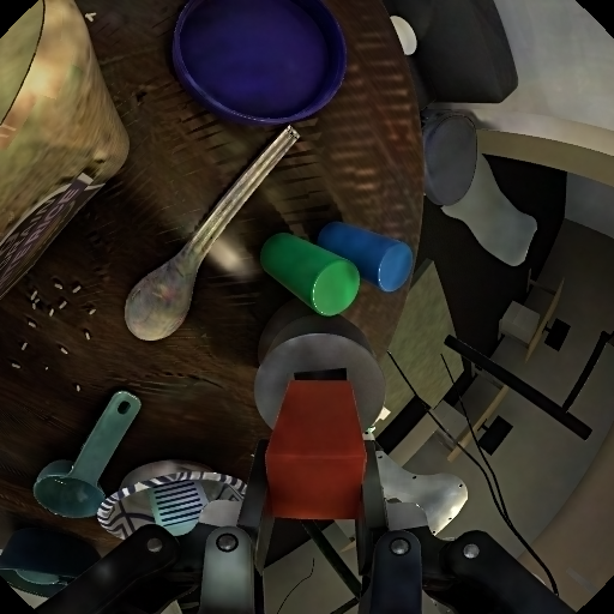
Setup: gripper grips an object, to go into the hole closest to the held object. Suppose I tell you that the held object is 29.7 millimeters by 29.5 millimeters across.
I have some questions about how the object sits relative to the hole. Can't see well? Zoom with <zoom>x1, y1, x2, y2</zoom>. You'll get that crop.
<zoom>230, 360, 450, 580</zoom>
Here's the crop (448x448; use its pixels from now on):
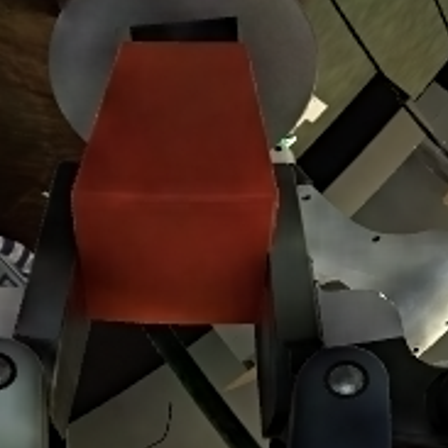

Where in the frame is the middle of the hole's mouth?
(182, 76)

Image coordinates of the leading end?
(182, 96)

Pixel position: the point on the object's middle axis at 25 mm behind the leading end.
(179, 151)

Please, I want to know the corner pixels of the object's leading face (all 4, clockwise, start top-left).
(120, 39), (247, 40), (240, 147), (123, 144)

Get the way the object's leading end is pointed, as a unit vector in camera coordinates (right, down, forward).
[0.07, -0.13, 0.99]

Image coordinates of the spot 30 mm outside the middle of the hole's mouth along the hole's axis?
(180, 144)

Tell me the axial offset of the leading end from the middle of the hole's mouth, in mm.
13

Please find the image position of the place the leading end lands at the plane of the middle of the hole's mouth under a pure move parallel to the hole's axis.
(183, 69)

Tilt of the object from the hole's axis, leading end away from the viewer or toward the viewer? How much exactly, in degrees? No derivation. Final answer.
5° away

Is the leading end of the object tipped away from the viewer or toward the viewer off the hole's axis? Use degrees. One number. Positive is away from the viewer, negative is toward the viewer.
5

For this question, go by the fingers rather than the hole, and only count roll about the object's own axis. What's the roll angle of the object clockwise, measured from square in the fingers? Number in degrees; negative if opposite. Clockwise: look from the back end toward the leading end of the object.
0

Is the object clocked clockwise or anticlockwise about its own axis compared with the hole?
Clockwise

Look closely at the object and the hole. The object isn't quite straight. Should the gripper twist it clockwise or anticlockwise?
anticlockwise

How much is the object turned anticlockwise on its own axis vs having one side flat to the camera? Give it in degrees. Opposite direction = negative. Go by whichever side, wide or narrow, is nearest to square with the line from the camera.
2

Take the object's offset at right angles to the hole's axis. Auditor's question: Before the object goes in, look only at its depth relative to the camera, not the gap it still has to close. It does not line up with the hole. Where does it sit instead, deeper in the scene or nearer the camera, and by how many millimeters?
Nearer the camera, 2 mm

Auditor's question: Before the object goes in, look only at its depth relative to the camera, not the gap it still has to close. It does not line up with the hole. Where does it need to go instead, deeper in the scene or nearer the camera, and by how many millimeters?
Deeper in the scene, 2 mm

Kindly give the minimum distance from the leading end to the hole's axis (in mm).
2
